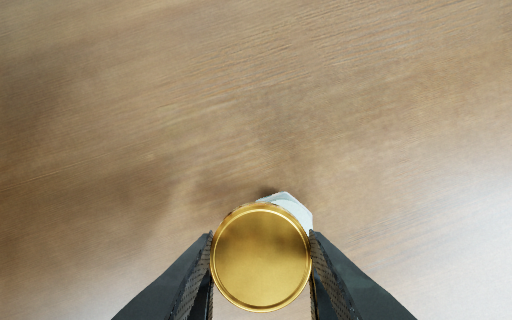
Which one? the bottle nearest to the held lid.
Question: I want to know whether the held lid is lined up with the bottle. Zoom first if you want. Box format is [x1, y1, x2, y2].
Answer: [170, 140, 350, 320]
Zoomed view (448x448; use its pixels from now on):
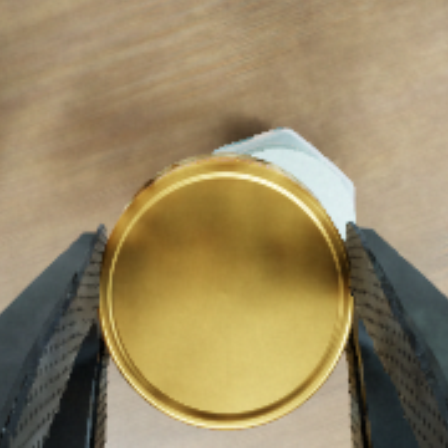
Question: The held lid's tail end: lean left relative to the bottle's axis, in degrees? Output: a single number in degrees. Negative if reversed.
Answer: -0.9
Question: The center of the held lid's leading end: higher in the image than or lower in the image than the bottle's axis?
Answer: lower
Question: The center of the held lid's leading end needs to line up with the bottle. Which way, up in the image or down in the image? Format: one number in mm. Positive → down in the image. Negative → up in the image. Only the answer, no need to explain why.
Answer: -2.0
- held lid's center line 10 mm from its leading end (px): (225, 290)
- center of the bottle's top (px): (280, 224)
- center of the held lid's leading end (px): (224, 273)
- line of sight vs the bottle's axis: 10.8°
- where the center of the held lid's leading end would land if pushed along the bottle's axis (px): (225, 233)
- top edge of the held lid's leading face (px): (224, 152)
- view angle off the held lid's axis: 14.4°
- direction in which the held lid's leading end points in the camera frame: [0.01, 0.12, 0.99]
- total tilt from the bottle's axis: 1.0°
